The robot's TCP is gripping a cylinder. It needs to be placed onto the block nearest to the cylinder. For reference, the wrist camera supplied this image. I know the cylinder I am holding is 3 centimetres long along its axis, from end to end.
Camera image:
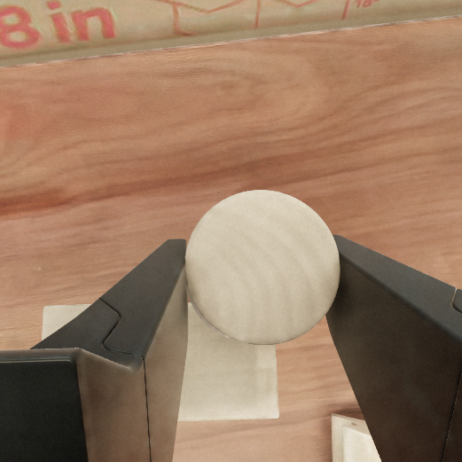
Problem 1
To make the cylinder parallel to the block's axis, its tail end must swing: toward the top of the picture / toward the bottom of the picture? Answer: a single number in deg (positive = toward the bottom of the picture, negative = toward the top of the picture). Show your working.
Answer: Leading end at [246, 279]
20 mm back along its center line: [256, 272]
If it were straight, that would be at [257, 272]
The difference has a component of 0.8 px toward the top of the picture
At about 4.98 px/mm, that's 0.8 / 4.98 = 0.2 mm
Its tail end leans asin(0.2 / 20) = 1° that way, so its leading end points toward the bottom of the picture
Final answer: 1
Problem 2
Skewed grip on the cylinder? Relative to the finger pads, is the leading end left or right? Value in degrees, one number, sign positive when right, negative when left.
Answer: 0
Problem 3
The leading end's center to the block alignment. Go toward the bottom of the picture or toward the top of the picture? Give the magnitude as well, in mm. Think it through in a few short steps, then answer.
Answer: Leading end at [246, 279], block at [159, 361]
Gap along the axis ≈ 14.5 mm
Pushed straight on, it lands at [240, 282]
Its miss has a component of 78.4 px toward the top of the picture
Scale that way ≈ 3.92 px/mm
Offset = 78.4 / 3.92 = 20.0 mm
Final answer: down, 20.0 mm
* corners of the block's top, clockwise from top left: [42, 305], [274, 299], [280, 419], [36, 426]
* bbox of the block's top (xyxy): [36, 299, 280, 426]
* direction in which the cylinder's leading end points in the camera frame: [-0.02, 0.23, 0.97]
